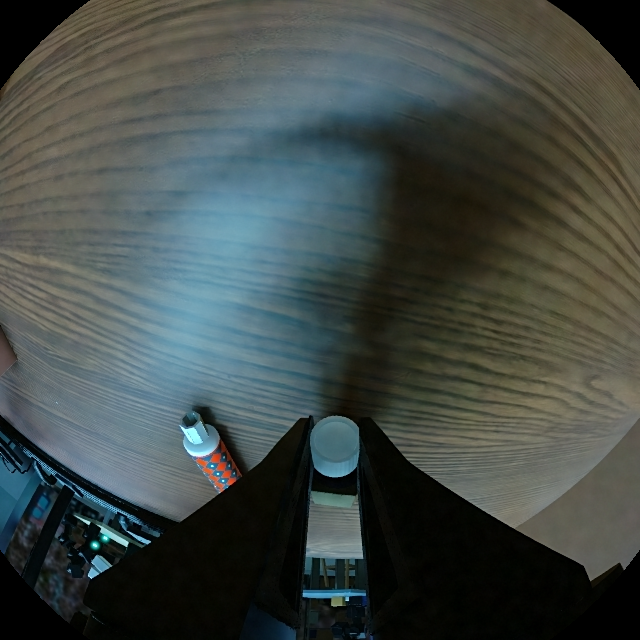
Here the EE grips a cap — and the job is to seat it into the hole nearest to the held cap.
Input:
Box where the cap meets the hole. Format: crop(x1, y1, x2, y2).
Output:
crop(290, 390, 410, 510)
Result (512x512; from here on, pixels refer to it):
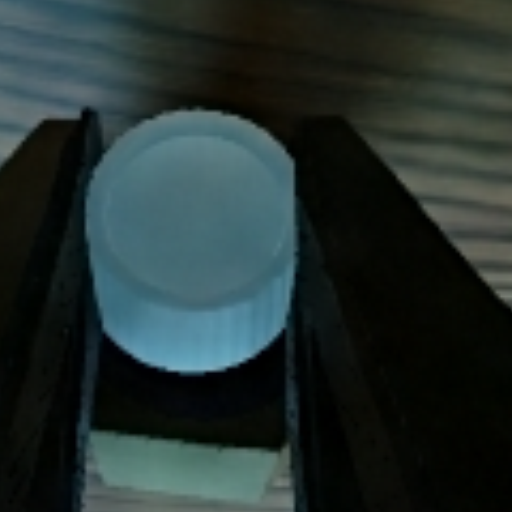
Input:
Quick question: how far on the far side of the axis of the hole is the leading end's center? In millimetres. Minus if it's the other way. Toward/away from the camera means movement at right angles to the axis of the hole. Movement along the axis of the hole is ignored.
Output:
0
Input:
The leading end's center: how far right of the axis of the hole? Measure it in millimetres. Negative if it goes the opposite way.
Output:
-1
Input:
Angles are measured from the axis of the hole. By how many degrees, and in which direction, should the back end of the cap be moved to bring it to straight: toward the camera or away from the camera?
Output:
5°, away from the camera
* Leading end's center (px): [193, 271]
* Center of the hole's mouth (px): [203, 296]
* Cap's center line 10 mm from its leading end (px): [195, 237]
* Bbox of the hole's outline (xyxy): [98, 203, 309, 394]
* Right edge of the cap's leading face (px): [301, 273]
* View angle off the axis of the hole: 19 degrees
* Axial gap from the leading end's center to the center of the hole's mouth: 6 mm
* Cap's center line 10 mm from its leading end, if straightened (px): [194, 227]
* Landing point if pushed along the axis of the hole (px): [193, 294]
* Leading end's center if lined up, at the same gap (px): [205, 273]
